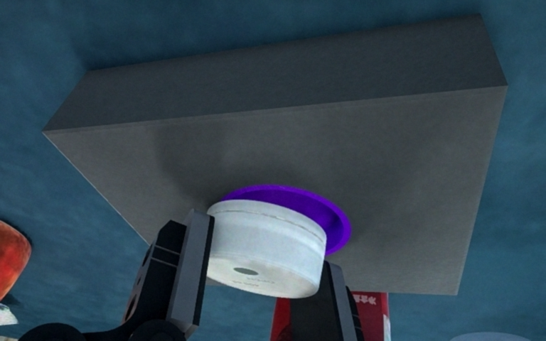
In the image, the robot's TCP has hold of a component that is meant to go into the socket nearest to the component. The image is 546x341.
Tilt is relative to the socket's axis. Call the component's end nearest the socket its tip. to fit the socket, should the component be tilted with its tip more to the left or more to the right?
left
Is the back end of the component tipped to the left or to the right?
left
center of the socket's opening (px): (281, 227)
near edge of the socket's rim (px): (288, 191)
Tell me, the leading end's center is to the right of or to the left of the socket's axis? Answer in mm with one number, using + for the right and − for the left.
-5.1
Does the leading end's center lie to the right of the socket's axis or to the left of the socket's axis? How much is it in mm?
left, 5.1 mm
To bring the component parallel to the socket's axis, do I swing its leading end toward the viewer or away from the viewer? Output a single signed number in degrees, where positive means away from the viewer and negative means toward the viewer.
10
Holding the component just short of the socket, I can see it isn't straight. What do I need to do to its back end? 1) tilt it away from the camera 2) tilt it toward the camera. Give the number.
2
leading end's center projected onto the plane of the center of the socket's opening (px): (268, 218)
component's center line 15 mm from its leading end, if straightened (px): (258, 269)
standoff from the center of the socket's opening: 3.7 mm
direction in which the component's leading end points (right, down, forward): [0.21, -0.85, 0.49]
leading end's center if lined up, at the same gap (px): (280, 236)
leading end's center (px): (266, 227)
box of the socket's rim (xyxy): [221, 189, 343, 256]
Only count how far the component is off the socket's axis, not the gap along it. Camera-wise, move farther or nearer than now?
Farther
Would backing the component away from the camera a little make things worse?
No
